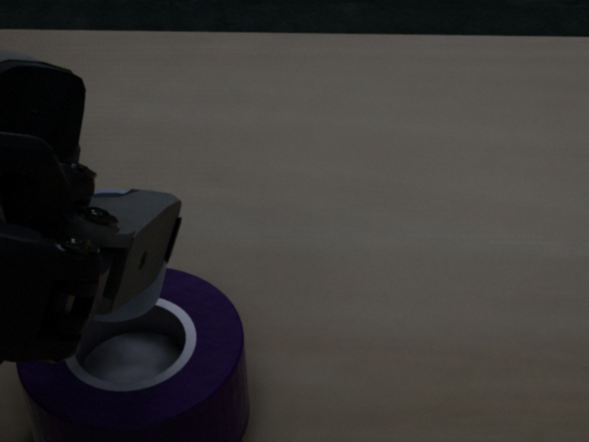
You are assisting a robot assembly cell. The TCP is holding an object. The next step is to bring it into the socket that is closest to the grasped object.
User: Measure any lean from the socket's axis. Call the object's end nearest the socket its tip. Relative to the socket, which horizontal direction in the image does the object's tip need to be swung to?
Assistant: Right

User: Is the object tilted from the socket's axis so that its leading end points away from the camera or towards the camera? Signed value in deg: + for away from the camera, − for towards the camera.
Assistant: -8.9

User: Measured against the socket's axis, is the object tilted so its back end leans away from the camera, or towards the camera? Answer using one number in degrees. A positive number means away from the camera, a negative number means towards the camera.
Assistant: 8.9

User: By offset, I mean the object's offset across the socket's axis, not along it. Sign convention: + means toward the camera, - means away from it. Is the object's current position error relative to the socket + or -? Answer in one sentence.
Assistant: The error is -.

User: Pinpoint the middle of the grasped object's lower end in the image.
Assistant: x=109, y=295

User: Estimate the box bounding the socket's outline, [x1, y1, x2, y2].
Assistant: [74, 302, 185, 382]

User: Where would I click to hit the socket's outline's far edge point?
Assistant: x=123, y=303

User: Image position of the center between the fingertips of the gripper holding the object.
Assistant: x=136, y=207

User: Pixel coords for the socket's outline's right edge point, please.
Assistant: x=185, y=331

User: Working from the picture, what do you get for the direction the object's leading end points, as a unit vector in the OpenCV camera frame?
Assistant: [-0.10, 0.86, 0.50]

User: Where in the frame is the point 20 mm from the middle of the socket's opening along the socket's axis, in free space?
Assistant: x=120, y=284

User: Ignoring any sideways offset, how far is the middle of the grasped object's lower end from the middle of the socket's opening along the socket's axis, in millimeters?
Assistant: 11.3 mm

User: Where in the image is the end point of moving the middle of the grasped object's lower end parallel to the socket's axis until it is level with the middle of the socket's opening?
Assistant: x=115, y=327
